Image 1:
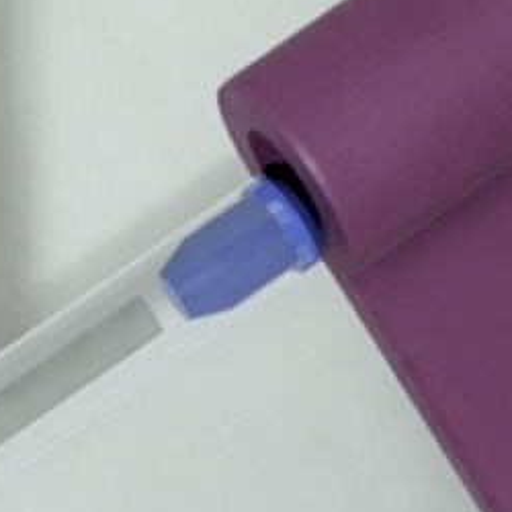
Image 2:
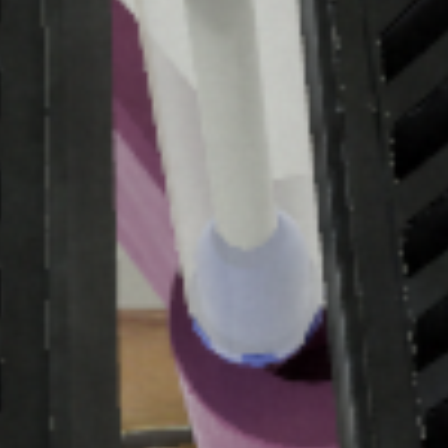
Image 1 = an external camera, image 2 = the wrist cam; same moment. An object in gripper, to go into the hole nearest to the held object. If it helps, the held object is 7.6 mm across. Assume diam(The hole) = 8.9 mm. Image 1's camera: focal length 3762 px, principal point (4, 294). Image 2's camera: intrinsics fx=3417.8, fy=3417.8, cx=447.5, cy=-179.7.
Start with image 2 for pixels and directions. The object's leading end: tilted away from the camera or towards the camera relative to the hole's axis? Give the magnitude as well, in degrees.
1° towards
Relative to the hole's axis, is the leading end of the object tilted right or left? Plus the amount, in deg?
1° left
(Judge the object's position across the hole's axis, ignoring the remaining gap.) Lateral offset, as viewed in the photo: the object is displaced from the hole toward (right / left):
Left
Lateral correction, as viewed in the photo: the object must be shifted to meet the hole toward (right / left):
Right
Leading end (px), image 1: (299, 211)
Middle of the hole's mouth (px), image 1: (284, 180)
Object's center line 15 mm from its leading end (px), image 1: (127, 330)
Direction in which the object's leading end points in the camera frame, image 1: [0.82, -0.56, 0.12]
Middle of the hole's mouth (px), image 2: (313, 308)
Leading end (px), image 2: (257, 307)
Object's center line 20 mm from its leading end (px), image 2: (240, 168)
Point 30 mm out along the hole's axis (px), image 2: (283, 100)
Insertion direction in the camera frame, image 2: [0.01, 0.46, 0.89]
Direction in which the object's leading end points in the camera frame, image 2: [0.00, 0.48, 0.88]
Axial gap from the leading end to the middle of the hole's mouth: 0.0009 m
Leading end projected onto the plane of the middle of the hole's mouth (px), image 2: (258, 312)
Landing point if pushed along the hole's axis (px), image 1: (309, 204)
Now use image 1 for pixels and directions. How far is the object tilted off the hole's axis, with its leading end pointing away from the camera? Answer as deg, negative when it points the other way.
-1
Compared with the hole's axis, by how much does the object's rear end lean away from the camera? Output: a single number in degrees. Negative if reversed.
+1
